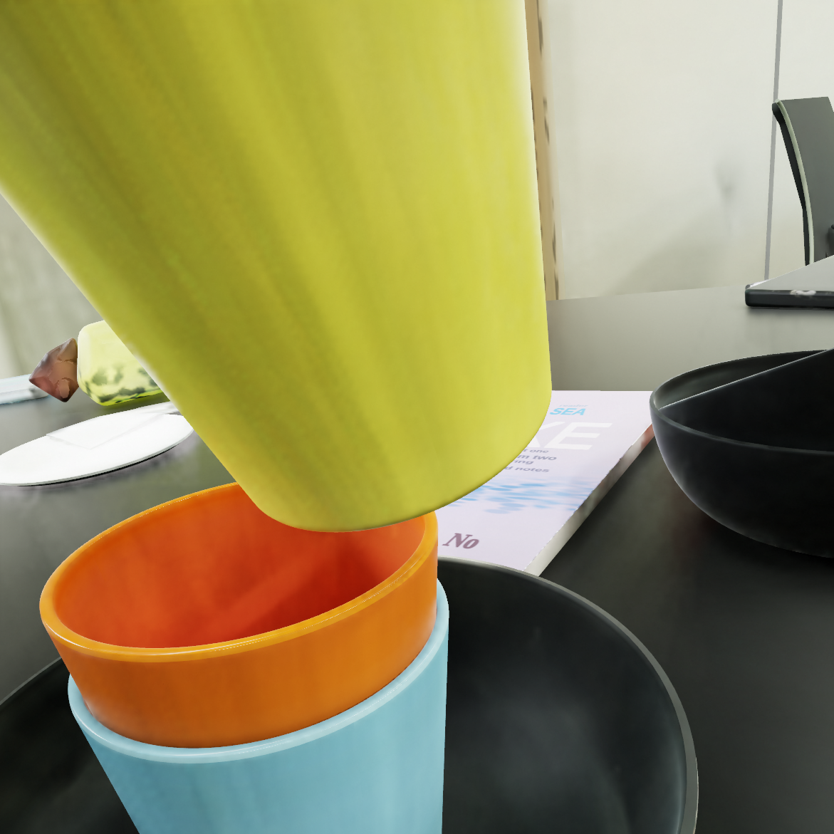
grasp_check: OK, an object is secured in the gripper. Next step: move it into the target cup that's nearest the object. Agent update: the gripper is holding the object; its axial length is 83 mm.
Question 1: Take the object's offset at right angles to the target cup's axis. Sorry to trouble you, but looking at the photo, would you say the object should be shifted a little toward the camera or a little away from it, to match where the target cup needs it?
away
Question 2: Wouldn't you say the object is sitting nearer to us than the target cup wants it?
Yes
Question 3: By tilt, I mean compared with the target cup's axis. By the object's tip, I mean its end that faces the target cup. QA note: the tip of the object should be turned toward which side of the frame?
Left
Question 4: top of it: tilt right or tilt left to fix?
right
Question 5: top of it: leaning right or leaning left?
left
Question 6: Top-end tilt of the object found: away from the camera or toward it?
The top end is tilted 13° toward the camera.
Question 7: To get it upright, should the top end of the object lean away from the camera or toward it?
away
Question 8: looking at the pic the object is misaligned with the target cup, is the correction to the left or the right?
to the left
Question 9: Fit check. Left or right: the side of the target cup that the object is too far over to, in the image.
Right
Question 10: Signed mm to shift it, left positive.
31.4 mm
